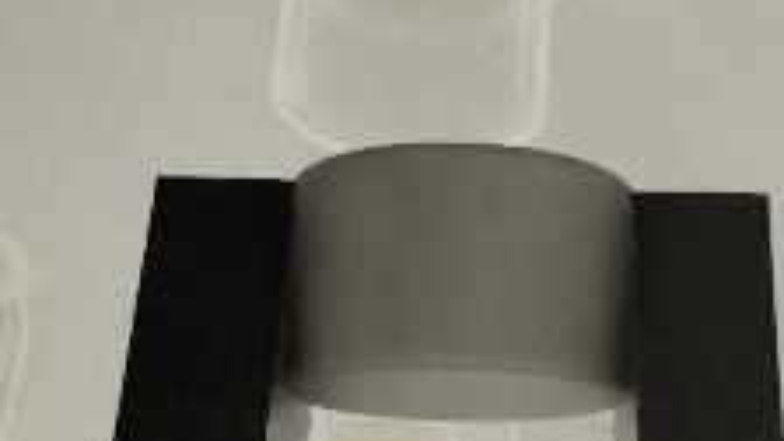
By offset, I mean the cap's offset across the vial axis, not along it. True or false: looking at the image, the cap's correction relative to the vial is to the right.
False
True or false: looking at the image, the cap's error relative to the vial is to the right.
True
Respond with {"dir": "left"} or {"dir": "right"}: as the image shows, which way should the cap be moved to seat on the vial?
{"dir": "left"}
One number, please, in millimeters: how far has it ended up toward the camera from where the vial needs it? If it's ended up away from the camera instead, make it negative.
-2.2 mm
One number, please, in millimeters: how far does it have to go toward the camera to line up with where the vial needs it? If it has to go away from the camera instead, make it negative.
+2.2 mm
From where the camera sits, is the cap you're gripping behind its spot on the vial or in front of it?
Behind
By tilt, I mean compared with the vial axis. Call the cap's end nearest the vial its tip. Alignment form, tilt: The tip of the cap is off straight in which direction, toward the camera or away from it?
The tip is off straight by 12.4° toward the camera.
